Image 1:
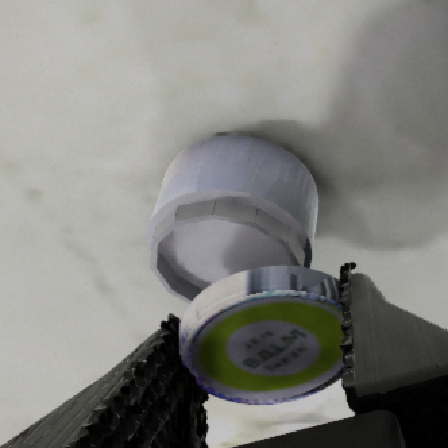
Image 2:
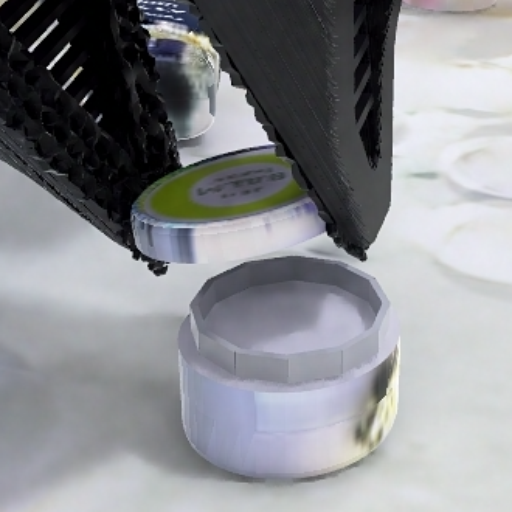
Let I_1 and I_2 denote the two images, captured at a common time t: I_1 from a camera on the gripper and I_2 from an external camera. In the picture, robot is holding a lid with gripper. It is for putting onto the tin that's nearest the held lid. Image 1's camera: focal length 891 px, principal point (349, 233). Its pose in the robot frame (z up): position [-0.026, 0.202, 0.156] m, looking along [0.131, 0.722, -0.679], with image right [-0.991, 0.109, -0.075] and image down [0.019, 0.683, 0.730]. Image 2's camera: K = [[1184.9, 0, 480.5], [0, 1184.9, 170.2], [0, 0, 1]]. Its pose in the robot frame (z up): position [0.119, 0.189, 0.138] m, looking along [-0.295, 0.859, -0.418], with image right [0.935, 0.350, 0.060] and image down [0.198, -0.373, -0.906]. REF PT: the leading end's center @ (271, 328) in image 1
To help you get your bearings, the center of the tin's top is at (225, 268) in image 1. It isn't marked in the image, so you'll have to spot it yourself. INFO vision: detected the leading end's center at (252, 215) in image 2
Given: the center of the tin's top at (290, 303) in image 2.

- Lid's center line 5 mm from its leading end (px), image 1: (273, 346)
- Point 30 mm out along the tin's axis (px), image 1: (201, 379)
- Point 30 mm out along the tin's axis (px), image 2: (289, 150)
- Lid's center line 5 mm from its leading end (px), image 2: (247, 190)
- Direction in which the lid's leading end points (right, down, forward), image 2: [0.14, 0.93, 0.35]
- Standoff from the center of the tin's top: 12.2 mm
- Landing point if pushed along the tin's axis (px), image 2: (254, 273)
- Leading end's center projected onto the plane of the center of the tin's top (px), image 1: (278, 286)

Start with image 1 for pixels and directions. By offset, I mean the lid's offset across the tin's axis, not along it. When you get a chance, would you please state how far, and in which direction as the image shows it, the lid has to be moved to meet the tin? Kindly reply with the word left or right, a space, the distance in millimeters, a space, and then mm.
left 12.7 mm

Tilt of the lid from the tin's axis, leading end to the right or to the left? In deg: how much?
Left, 11°

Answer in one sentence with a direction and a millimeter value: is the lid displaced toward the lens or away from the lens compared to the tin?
It is displaced 2.6 mm away from the lens.

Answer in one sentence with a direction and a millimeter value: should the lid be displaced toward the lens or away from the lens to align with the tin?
It should be displaced 2.6 mm toward the lens.

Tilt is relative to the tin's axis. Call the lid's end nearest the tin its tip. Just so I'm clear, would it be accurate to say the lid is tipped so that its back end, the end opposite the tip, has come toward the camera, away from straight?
Yes

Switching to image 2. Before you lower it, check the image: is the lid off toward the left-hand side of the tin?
Yes

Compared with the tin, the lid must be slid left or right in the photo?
Right

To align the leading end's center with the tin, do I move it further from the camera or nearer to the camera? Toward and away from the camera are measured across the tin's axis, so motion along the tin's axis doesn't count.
Nearer

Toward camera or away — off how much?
11.1 mm away from the camera.
